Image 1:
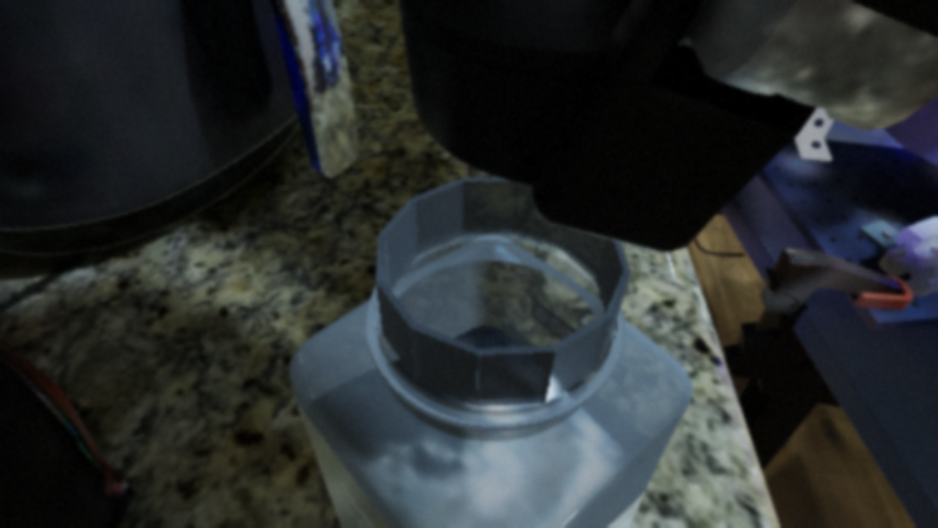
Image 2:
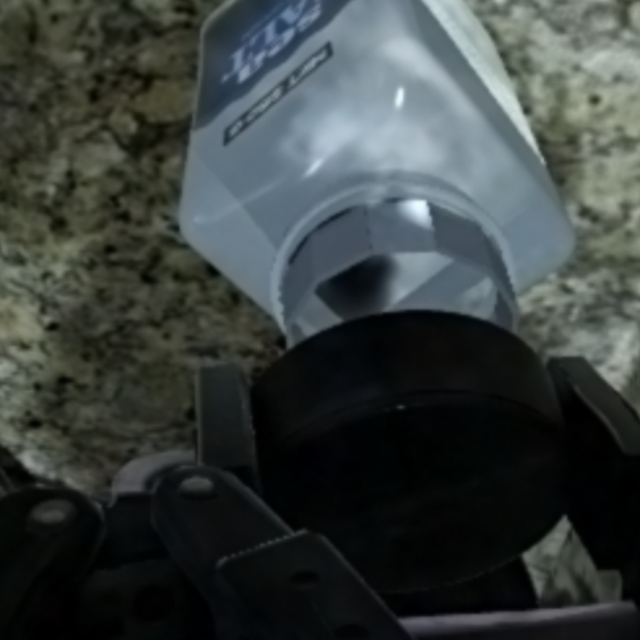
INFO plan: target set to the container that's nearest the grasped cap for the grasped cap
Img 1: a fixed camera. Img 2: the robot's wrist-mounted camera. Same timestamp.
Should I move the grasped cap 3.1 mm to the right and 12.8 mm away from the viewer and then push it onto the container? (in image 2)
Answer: No. Tilt the grasped cap's tail end 6° toward the viewer, pivoting on its leading end. Then make that move, and slide it straight on.
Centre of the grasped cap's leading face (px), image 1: [585, 78]
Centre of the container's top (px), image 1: [500, 253]
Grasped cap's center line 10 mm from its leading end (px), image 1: [588, 18]
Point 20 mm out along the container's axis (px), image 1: [507, 169]
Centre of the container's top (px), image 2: [403, 342]
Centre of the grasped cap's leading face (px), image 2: [398, 421]
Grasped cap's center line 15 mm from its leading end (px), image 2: [410, 493]
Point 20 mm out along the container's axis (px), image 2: [414, 411]
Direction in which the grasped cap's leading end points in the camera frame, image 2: [-0.04, -0.78, 0.62]
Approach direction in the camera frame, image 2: [0.01, -0.72, 0.70]
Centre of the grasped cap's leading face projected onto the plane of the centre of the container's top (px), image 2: [381, 297]
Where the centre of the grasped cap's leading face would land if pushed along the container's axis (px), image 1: [559, 234]

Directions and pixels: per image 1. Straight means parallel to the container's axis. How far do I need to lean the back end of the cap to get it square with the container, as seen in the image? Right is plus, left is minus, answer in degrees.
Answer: 5°

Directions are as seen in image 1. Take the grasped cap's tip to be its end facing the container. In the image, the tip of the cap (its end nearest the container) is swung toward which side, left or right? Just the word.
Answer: right

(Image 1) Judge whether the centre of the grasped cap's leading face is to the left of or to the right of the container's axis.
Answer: Right

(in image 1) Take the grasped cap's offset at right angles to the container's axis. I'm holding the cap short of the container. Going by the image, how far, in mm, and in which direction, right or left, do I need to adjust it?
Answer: 11.0 mm, left
